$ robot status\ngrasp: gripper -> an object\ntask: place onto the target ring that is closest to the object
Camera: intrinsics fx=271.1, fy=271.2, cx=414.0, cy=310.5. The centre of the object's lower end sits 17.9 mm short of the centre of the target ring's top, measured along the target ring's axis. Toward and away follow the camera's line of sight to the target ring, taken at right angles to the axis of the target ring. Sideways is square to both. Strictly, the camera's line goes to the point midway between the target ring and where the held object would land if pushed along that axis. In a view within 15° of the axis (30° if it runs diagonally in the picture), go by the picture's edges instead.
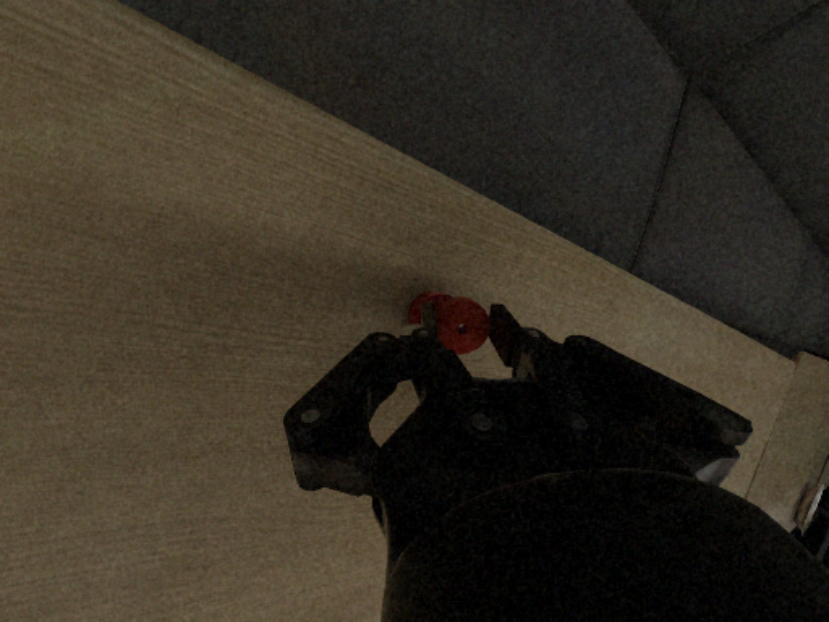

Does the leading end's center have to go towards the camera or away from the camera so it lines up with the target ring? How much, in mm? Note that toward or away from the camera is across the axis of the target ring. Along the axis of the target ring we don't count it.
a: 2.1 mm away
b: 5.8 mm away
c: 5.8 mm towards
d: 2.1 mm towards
d
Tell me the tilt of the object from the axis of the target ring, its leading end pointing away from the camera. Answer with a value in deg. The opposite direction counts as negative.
+19
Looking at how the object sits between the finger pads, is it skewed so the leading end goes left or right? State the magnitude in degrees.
0°
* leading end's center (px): [458, 323]
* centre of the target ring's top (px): [440, 319]
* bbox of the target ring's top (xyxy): [417, 294, 462, 344]
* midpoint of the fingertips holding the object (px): [460, 316]
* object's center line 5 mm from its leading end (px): [460, 326]
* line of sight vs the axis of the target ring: 34°
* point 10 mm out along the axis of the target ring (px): [448, 322]
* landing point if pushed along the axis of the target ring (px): [444, 317]
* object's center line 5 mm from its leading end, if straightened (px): [463, 324]
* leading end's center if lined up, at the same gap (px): [454, 325]
